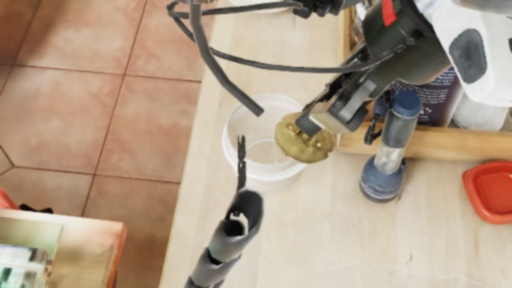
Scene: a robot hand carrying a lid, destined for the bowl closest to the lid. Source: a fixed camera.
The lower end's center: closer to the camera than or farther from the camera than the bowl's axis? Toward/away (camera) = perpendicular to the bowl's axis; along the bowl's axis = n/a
closer
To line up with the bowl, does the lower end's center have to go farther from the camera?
yes
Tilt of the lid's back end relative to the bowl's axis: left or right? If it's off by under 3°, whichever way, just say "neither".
right
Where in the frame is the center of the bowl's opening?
(269, 128)
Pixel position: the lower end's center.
(304, 137)
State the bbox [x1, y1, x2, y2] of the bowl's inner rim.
[227, 94, 311, 164]
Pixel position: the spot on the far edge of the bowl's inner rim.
(272, 94)
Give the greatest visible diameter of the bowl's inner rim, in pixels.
85 px
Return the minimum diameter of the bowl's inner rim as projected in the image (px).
70 px
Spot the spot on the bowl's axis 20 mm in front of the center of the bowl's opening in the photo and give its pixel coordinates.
(269, 116)
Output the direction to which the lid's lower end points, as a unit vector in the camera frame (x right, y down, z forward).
[-0.16, 0.55, 0.82]
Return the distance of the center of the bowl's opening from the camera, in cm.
60.3 cm
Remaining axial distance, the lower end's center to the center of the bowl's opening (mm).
6 mm
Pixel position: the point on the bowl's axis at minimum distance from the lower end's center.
(269, 124)
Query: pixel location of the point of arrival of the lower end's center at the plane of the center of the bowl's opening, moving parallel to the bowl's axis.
(304, 141)
